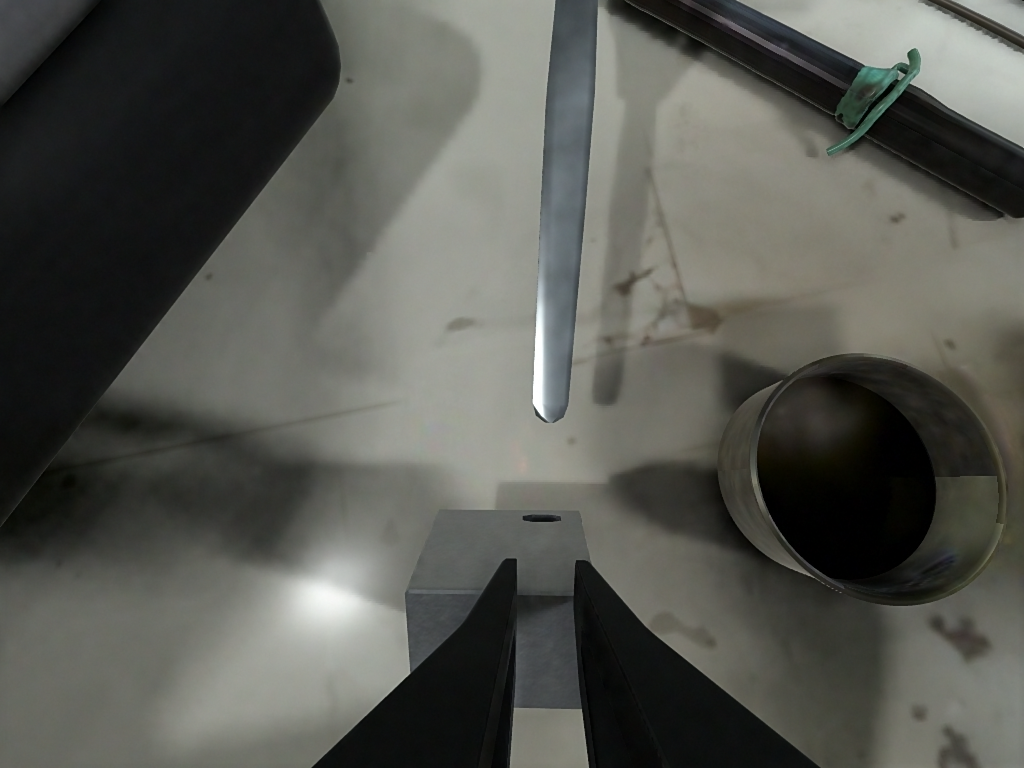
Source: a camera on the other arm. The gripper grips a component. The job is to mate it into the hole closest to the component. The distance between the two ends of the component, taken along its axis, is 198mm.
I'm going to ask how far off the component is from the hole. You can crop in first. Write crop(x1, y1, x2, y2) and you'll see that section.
crop(420, 240, 780, 600)
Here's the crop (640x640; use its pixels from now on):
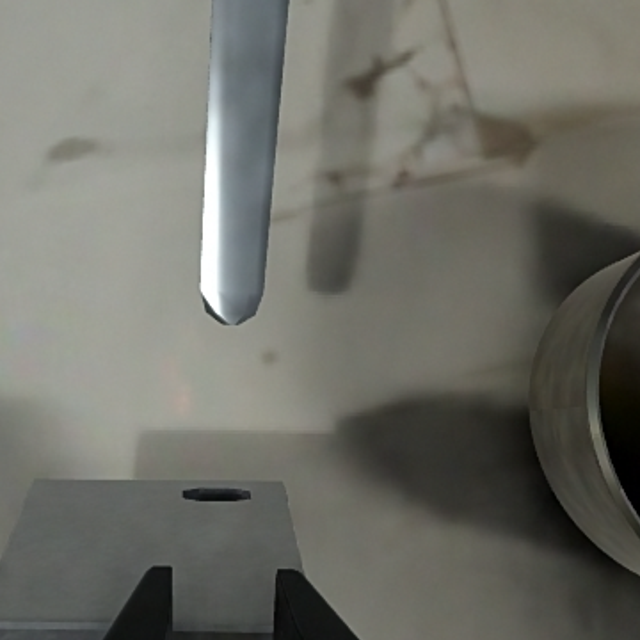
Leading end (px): x=229, y=324
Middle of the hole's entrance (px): x=216, y=494
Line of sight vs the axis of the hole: 61°
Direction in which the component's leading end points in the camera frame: [-0.06, 1.00, 0.00]
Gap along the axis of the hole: 32.6 mm
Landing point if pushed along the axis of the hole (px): x=228, y=491
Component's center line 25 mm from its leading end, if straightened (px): x=230, y=184
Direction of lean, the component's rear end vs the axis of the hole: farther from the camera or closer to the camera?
Farther
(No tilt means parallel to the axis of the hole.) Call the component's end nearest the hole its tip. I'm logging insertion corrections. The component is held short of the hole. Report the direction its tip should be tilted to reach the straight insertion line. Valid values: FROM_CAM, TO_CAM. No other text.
FROM_CAM
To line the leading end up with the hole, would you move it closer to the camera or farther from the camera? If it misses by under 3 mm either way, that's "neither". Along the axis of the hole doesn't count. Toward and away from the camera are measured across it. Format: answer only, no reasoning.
neither
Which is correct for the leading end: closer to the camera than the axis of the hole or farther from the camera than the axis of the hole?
Farther
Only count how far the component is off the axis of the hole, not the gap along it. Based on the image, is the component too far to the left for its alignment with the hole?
No
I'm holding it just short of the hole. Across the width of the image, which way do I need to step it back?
To the left.
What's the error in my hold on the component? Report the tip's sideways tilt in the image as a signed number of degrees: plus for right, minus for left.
-3°
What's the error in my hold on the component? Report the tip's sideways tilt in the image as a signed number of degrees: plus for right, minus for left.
-3°
